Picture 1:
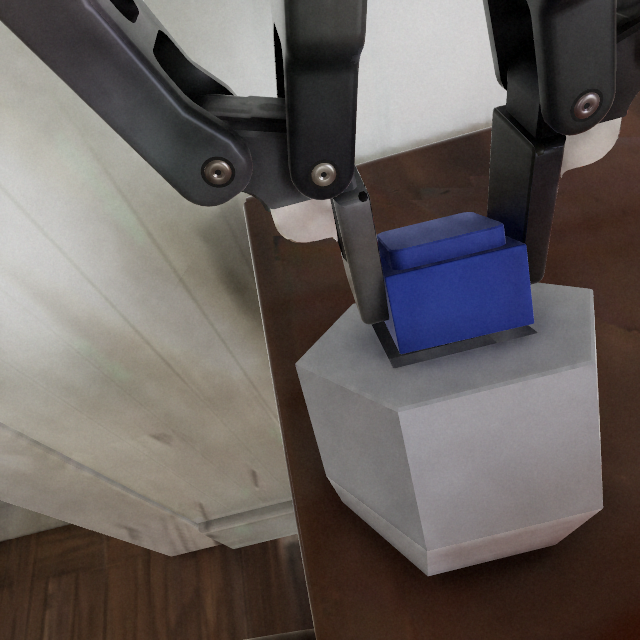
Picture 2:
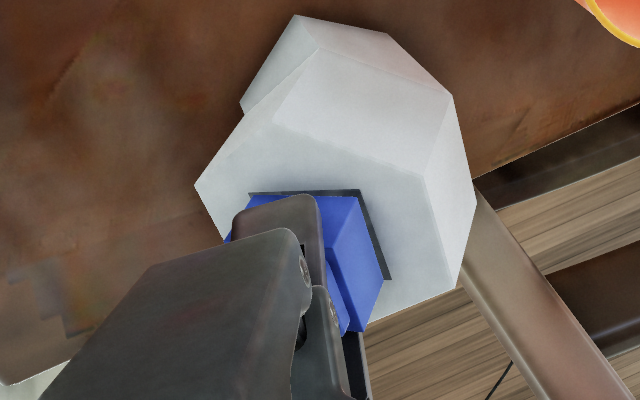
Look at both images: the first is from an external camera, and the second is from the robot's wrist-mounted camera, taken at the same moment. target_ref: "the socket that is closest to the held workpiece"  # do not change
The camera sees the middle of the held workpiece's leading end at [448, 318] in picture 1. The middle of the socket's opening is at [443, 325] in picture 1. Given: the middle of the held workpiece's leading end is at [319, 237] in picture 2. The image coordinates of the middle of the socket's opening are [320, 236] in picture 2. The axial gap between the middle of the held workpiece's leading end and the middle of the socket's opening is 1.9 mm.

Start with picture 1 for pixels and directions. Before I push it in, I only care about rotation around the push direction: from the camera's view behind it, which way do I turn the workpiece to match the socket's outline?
Counterclockwise
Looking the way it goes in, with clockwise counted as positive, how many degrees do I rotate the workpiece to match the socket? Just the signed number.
-2
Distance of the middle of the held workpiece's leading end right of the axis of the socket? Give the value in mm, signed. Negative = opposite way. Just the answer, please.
1.6
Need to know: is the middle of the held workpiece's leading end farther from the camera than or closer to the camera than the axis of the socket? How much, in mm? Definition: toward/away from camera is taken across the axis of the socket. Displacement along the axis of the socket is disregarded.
0.5 mm closer
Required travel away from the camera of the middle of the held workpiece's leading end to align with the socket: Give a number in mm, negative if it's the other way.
0.5
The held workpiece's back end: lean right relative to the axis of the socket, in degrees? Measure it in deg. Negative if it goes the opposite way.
0
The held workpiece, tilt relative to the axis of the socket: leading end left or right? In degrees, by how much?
0°
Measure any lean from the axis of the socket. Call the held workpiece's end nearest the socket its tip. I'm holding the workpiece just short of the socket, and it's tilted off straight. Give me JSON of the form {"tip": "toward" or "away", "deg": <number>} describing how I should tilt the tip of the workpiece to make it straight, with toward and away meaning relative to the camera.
{"tip": "away", "deg": 2}
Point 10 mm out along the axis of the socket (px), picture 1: [437, 289]
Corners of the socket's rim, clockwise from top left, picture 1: [368, 319], [482, 291], [538, 332], [393, 368]
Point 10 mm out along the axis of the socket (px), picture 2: [308, 261]
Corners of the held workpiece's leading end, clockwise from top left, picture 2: [253, 193], [357, 196], [384, 280], [288, 272]
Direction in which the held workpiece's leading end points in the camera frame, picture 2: [0.36, -0.65, 0.67]
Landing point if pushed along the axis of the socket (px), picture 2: [321, 233]
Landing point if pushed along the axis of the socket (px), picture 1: [449, 325]
